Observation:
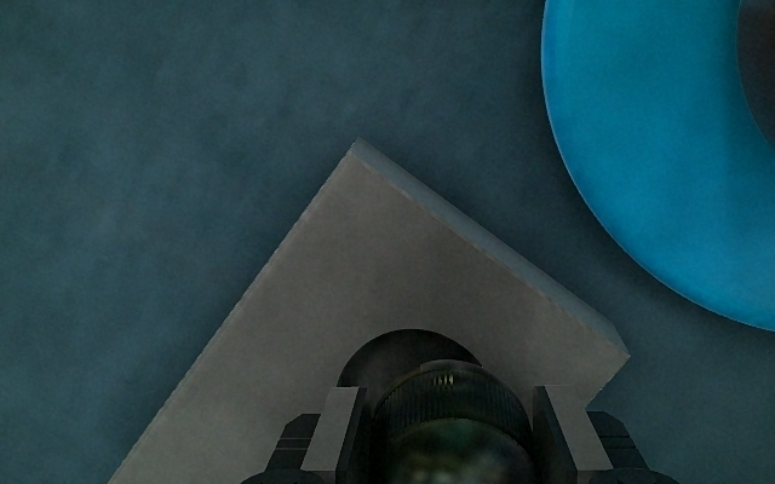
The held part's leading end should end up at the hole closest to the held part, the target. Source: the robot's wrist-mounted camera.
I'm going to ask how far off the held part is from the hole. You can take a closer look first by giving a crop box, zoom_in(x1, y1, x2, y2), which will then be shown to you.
zoom_in(170, 84, 570, 484)
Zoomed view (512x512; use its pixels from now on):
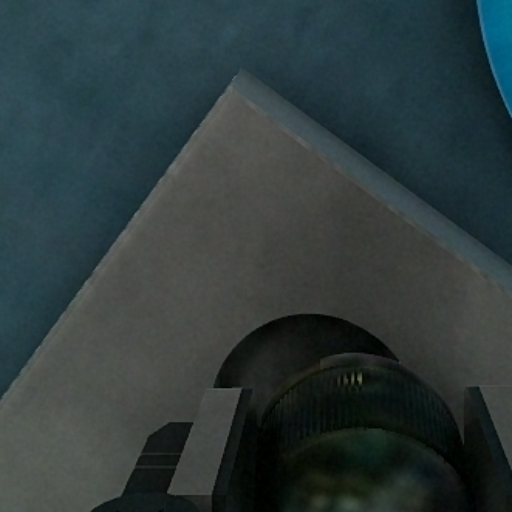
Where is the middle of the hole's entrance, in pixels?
[314, 414]
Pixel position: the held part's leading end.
[359, 445]
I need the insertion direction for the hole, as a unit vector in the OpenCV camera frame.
[0.06, -0.26, 0.96]
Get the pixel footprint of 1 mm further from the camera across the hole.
5.9
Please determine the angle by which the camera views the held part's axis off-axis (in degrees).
30
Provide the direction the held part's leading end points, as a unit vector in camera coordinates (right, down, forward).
[0.05, -0.30, 0.95]
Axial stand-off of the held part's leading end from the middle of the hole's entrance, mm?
10 mm
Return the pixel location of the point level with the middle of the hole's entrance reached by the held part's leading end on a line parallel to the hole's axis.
[358, 414]
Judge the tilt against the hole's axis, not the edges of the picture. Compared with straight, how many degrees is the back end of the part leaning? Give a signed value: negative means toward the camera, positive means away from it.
+2°
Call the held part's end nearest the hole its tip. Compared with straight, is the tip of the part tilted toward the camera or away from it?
The tip is tilted 2° toward the camera.
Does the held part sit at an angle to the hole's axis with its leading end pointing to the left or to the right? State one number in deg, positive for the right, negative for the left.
0
